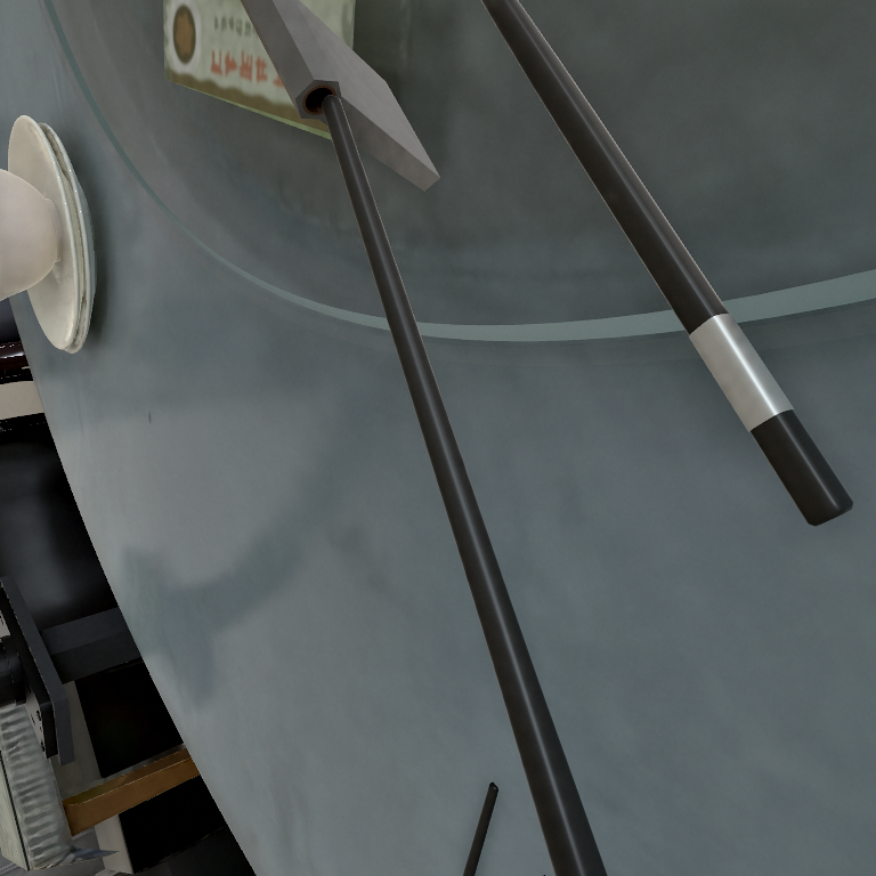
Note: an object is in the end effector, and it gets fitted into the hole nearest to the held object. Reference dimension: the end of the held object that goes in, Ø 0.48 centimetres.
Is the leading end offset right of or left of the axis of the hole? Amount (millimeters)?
right, 2 mm

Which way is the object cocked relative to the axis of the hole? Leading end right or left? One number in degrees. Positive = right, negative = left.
8.1

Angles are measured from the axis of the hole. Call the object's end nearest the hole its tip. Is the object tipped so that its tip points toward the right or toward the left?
Its tip points toward the right.
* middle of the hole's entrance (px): [319, 100]
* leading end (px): [330, 100]
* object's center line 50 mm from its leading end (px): [392, 293]
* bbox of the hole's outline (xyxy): [305, 87, 333, 112]
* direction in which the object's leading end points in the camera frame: [-0.29, -0.91, 0.30]
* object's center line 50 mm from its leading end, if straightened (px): [426, 281]
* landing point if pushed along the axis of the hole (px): [328, 96]
